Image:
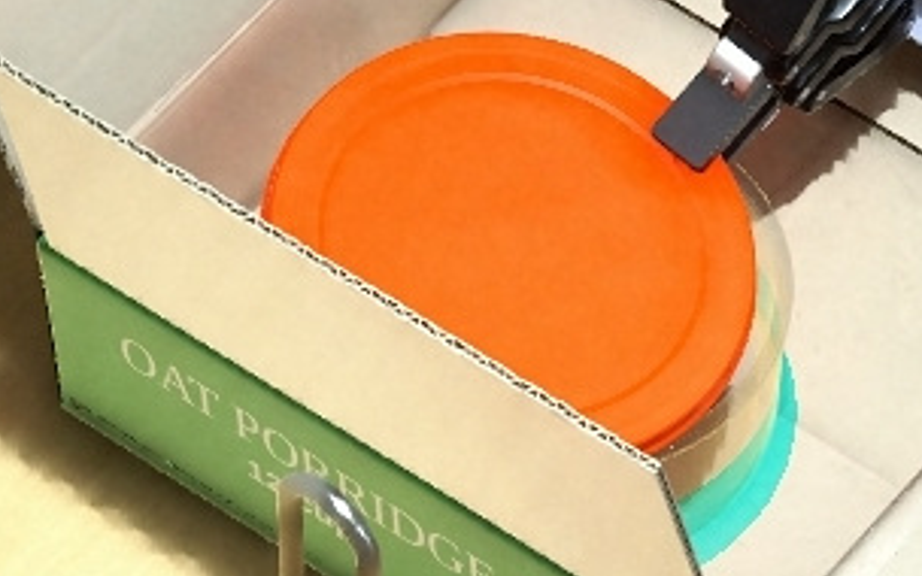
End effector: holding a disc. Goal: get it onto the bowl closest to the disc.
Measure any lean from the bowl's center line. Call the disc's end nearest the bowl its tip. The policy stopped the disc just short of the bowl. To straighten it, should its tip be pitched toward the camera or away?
Its tip should be pitched toward the camera.
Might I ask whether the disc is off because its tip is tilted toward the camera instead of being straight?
No
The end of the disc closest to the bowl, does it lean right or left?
It leans left.
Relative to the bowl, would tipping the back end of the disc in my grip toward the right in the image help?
No
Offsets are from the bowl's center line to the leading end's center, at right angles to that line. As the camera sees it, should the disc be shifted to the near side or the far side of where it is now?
the far side
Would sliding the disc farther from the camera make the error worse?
No
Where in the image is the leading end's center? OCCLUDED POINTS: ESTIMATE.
(508, 258)
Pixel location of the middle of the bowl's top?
(560, 278)
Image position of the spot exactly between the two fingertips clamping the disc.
(678, 162)
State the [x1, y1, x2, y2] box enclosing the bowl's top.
[327, 95, 793, 469]
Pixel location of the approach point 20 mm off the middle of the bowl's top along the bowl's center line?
(560, 241)
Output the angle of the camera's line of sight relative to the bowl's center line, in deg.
36°
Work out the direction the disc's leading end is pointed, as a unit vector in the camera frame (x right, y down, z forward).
[-0.16, 0.49, 0.86]
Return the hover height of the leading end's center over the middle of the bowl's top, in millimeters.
19.0 mm
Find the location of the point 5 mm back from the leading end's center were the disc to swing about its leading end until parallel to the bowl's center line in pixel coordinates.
(508, 248)
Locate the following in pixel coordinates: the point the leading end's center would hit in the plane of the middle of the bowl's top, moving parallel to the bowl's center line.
(508, 293)
